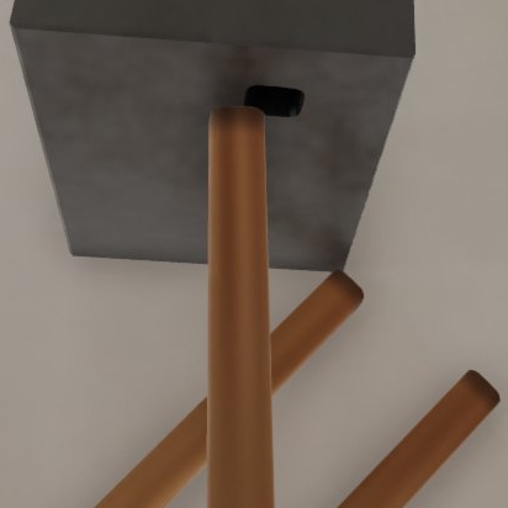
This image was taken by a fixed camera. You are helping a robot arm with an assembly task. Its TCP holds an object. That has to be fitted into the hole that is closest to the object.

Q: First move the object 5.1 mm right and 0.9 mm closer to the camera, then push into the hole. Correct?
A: No. Swing the object's back end 4 degrees left and 2 degrees closer to the camera, pivoting on its leading end. Then make that move, and push it straight in.
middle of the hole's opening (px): [273, 101]
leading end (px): [236, 116]
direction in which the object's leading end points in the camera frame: [-0.05, -0.85, 0.52]
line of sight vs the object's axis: 63 degrees
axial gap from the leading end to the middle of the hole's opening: 2.2 mm
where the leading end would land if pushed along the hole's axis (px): [237, 102]
